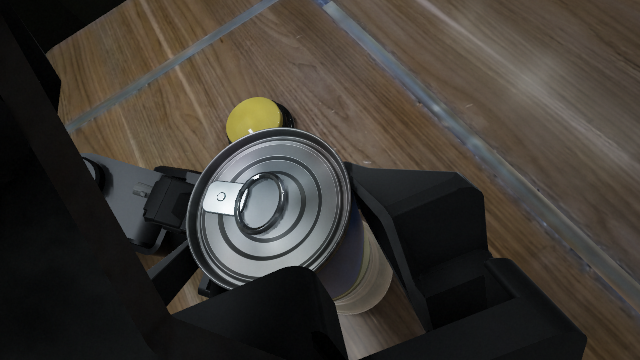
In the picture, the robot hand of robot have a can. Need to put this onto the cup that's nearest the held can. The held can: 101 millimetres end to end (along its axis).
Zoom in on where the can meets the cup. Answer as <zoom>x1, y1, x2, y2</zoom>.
<zoom>240, 150, 420, 330</zoom>
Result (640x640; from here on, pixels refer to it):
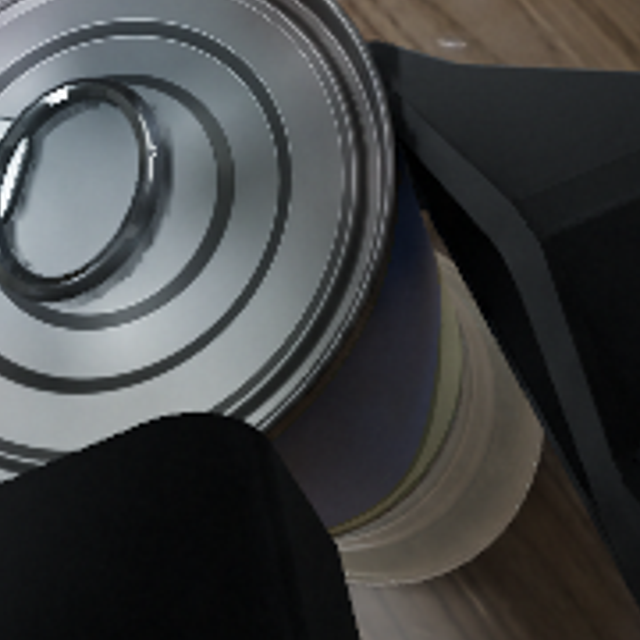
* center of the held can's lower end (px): (295, 361)
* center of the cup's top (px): (313, 373)
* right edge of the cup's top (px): (465, 370)
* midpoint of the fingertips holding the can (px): (155, 178)
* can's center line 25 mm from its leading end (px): (264, 333)
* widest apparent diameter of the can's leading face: 341 px
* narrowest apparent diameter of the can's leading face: 323 px
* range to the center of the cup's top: 20.9 cm
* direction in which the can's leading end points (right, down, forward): [0.23, 0.41, 0.88]
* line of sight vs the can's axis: 16°
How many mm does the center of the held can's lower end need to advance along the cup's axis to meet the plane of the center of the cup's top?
Can't tell exactly from nearly end-on: about 0 to 18 mm. A look from the side would help.
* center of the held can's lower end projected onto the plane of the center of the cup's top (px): (302, 365)
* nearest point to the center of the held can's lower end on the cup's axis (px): (307, 370)
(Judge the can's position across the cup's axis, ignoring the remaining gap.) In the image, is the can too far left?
Yes
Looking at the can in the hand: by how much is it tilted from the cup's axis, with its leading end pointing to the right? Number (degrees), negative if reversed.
1
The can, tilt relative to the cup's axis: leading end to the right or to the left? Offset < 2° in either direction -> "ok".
ok
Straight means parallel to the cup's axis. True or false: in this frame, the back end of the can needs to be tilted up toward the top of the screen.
False
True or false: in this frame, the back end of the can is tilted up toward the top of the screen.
True
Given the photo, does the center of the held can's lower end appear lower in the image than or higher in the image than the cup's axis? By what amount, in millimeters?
1.7 mm higher
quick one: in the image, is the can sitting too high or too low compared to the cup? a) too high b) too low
a
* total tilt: 5°
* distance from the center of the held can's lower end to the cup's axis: 2.8 mm
